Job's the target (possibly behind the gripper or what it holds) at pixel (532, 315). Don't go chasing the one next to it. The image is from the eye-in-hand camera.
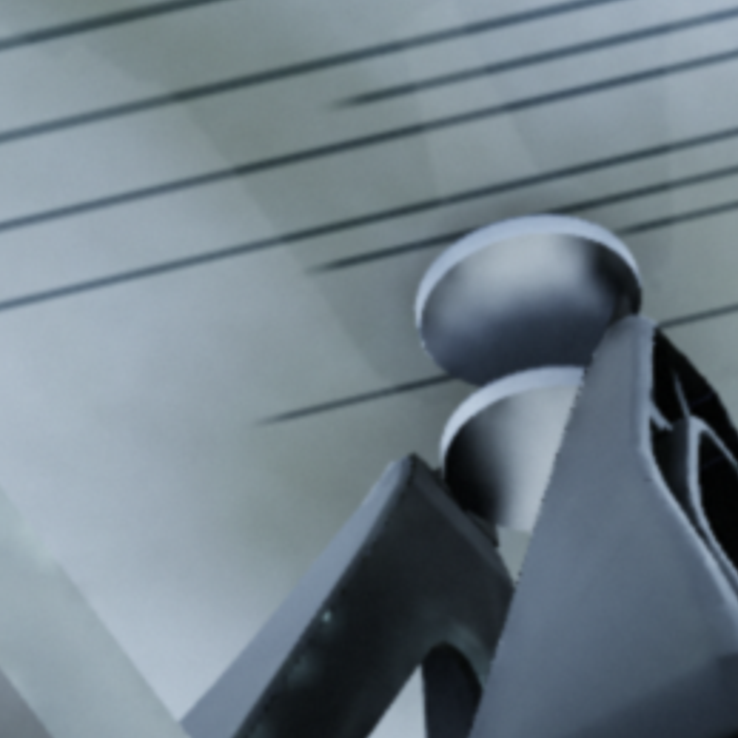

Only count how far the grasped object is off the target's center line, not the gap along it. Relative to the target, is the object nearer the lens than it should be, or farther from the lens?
Farther

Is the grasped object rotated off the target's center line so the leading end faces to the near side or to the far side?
far side

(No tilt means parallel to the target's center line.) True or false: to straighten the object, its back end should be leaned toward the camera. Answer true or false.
false

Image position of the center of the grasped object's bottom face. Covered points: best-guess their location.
[550, 434]

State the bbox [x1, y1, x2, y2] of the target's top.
[420, 231, 642, 393]

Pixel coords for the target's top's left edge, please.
[419, 341]

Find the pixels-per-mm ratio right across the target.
11.5

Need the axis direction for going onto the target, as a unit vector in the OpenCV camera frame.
[-0.21, -0.66, 0.72]

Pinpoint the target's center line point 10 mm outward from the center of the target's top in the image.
[551, 399]

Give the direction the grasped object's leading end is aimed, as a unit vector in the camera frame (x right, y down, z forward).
[-0.13, -0.66, 0.74]

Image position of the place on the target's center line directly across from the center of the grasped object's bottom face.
[539, 345]

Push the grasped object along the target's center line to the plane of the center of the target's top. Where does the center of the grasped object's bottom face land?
[543, 404]
